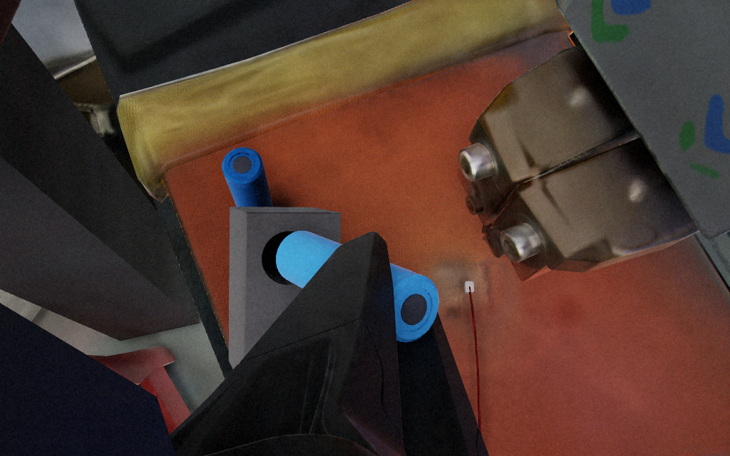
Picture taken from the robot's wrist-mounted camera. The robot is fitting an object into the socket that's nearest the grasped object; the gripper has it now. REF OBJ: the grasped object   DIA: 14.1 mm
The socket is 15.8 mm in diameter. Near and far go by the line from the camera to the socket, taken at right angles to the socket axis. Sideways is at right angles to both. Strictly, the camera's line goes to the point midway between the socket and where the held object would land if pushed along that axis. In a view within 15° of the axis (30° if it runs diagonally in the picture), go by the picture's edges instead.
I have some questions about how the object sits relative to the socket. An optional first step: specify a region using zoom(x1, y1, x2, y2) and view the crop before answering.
zoom(220, 170, 340, 290)
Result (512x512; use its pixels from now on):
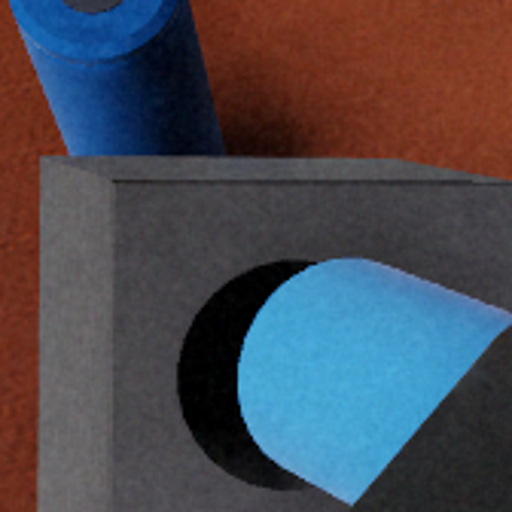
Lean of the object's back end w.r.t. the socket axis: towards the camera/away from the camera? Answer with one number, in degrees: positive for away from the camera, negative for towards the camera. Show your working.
Leading end at [333, 365]
10 mm back along its center line: [412, 402]
If it were straight, that would be at [375, 387]
The difference has a component of 40.9 px away from the camera
At about 15.98 px/mm, that's 40.9 / 15.98 = 2.6 mm
Its back end leans asin(2.6 / 10) = 15° that way, so its leading end points towards the camera
Answer: 15
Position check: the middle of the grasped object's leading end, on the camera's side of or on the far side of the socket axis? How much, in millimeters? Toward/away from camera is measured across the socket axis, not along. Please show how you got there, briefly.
Leading end at [333, 365], socket at [292, 375]
Gap along the axis ≈ 13.7 mm
Pushed straight in, it lands at [282, 340]
Its miss has a component of 25.7 px towards the camera
Scale that way ≈ 14.2 px/mm
Offset = 25.7 / 14.2 = 1.8 mm
Answer: 1.8 mm to the camera's side
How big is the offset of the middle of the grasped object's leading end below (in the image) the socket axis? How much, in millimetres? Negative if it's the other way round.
-1.8
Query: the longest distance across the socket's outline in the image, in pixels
233
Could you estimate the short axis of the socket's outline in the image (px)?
222
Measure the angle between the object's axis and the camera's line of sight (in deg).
31
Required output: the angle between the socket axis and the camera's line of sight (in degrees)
16
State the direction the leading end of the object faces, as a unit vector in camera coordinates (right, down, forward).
[-0.56, -0.18, 0.81]
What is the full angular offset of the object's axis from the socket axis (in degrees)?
15
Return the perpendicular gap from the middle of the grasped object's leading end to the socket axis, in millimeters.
2.6
